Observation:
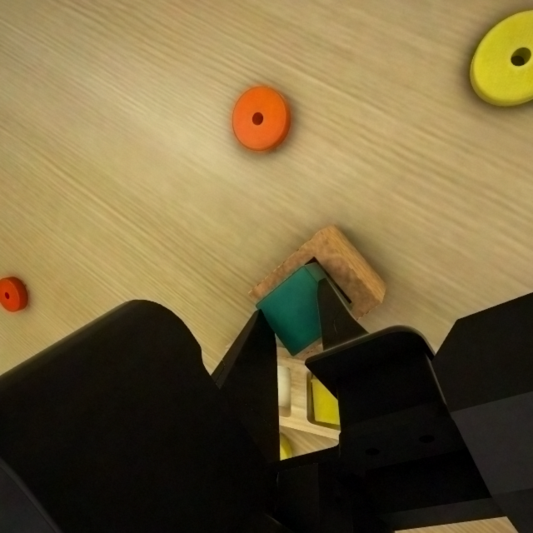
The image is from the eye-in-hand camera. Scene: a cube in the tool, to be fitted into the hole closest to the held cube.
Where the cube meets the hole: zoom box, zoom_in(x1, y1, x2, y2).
zoom_in(230, 230, 410, 410)
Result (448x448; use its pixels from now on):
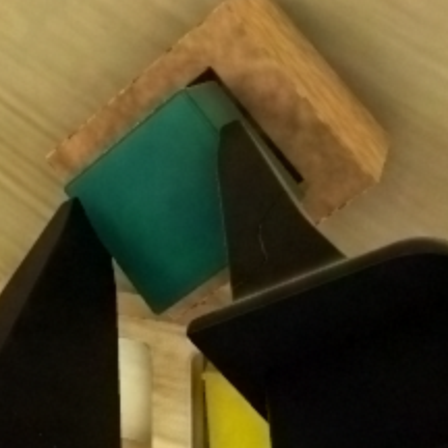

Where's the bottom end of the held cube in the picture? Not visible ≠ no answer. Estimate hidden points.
[202, 182]

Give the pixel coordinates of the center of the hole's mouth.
[198, 171]

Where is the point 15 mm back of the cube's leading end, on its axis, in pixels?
[182, 195]

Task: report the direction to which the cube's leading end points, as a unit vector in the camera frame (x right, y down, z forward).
[0.39, -0.08, 0.92]

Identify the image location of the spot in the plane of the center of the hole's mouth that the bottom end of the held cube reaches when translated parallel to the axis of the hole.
[205, 178]

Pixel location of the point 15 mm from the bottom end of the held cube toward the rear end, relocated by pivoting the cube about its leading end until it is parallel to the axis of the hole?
[182, 204]

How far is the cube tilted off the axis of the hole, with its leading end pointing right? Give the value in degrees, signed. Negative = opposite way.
0

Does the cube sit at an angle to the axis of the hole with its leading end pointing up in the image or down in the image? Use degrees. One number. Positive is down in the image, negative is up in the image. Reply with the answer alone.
7

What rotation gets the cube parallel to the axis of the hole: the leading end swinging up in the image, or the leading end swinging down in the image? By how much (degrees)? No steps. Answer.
7° up

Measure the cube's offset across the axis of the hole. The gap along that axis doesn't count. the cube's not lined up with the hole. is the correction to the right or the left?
to the left

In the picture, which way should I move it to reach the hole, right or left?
left

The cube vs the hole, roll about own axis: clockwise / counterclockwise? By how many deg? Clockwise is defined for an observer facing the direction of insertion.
0°

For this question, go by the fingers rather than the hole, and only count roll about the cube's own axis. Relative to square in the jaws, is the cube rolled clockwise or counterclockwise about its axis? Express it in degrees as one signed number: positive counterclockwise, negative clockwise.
12

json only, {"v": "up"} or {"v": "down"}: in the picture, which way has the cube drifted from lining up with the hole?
{"v": "down"}

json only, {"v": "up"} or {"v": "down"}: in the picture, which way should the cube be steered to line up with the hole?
{"v": "up"}

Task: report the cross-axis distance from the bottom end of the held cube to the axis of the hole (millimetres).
2
